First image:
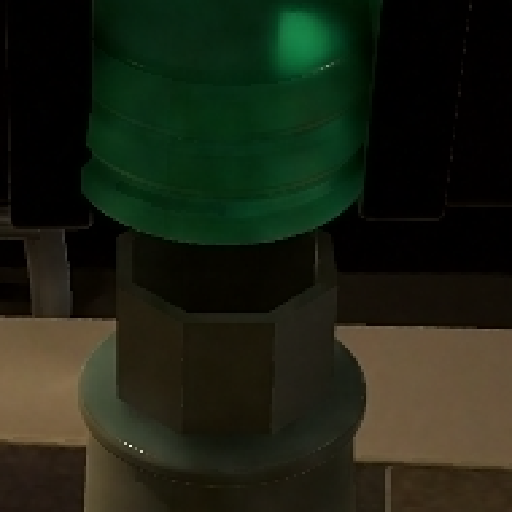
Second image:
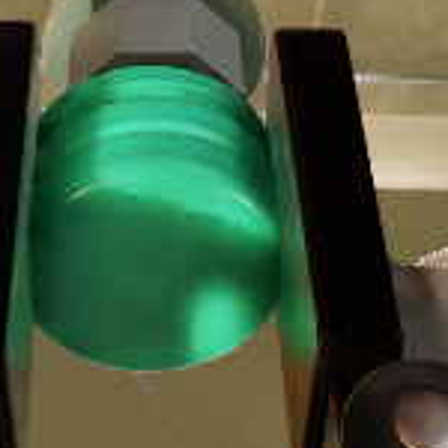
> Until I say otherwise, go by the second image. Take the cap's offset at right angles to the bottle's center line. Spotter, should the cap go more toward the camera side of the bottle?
No

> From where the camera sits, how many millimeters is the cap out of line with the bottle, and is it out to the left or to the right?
0.7 mm, to the left
